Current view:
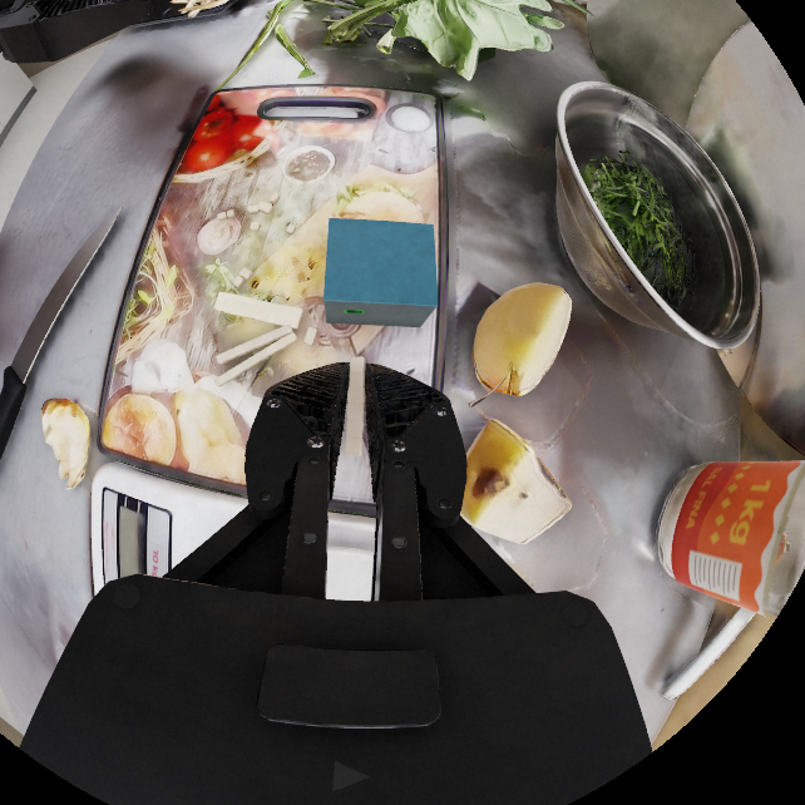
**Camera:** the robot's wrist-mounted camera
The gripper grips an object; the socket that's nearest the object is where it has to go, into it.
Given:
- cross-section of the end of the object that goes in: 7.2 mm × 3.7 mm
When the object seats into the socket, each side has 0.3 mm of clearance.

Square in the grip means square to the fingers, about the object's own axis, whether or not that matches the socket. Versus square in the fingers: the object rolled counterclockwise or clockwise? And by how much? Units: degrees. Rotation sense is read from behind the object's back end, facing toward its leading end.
Unclear from this view: somewhere between 6 degrees counterclockwise and 44 degrees counterclockwise. I'd look again from closer, or from another side.
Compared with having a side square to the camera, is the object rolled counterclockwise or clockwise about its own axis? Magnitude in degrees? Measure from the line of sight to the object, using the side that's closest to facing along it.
Unclear from this view: probably between 11 degrees clockwise and 27 degrees counterclockwise. A closer look or another angle would help.
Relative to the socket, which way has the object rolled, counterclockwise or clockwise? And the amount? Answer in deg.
Can't tell exactly from this view: probably between 12 degrees clockwise and 26 degrees counterclockwise. A closer look or another angle would help.
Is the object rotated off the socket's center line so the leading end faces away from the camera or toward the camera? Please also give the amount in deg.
Away, 1 degree
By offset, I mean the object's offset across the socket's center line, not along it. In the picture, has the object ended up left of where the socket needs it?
No
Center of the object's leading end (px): (358, 357)
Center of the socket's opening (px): (354, 311)
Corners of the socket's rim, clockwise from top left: (345, 309), (362, 310), (361, 313), (345, 312)
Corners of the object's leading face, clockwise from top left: (350, 356), (363, 356), (365, 357), (352, 358)
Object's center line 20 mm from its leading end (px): (356, 399)
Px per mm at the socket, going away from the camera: 0.6
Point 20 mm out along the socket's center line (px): (352, 351)
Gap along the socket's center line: 23 mm
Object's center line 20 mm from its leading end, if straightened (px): (356, 399)
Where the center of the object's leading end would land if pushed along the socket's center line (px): (359, 311)
